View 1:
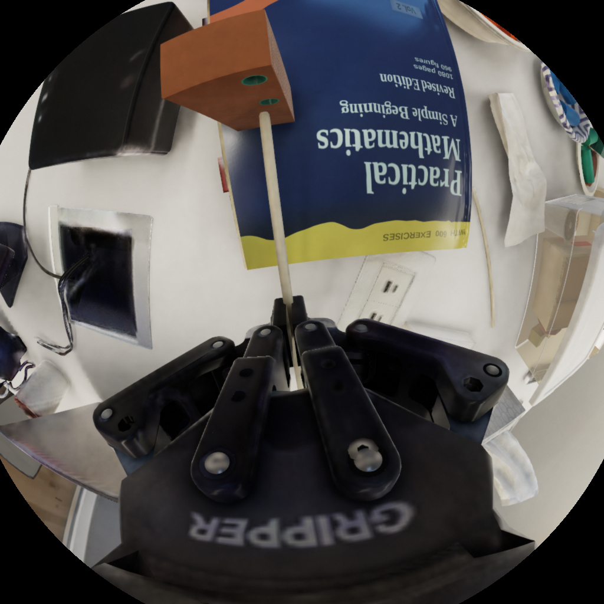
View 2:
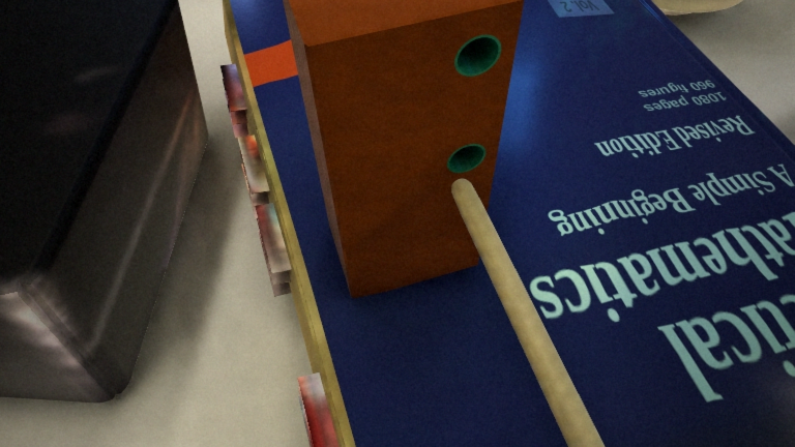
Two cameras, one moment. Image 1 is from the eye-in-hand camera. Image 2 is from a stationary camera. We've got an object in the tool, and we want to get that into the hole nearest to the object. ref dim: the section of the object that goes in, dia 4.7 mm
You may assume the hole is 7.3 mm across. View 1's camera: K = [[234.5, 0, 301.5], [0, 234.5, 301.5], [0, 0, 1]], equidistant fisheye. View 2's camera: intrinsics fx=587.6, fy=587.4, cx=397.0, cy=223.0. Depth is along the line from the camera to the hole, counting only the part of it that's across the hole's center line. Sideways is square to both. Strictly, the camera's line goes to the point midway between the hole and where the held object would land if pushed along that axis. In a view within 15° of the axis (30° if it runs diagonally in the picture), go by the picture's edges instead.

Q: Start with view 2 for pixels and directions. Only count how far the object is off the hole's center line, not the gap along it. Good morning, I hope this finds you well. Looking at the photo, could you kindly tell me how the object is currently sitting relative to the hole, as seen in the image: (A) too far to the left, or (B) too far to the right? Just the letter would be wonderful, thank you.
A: A
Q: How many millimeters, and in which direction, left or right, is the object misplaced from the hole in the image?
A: 4 mm, left
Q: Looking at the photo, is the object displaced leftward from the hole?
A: Yes
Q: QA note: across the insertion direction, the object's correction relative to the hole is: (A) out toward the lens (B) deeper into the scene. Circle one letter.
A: A
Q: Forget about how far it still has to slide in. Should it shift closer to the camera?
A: Yes
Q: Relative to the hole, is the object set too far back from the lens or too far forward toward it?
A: Too far back from the lens, 1 mm.
